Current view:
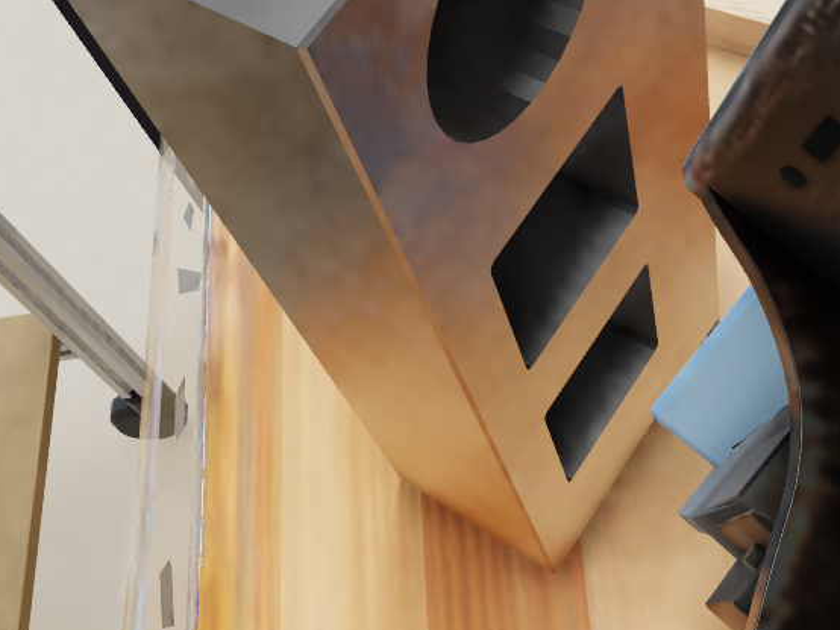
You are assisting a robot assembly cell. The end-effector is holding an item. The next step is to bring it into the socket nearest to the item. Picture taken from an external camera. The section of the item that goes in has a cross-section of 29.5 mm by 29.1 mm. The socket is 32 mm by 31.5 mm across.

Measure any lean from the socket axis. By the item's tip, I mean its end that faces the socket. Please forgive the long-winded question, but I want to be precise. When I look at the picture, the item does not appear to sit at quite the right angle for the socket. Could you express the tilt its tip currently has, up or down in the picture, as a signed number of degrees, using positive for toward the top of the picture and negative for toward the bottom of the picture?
+12°

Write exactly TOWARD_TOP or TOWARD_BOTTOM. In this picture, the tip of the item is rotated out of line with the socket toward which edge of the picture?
TOWARD_TOP

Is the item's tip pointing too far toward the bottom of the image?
No

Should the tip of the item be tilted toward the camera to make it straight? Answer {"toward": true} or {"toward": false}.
{"toward": false}

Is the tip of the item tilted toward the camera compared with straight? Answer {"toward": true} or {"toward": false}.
{"toward": true}

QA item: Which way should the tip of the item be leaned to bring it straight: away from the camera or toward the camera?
The tip should be leaned 9° away from the camera.

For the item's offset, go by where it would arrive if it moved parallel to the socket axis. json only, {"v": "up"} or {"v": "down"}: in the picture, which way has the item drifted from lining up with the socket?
{"v": "down"}

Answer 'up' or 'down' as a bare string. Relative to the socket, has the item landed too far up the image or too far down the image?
down

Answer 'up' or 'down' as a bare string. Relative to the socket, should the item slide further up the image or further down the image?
up
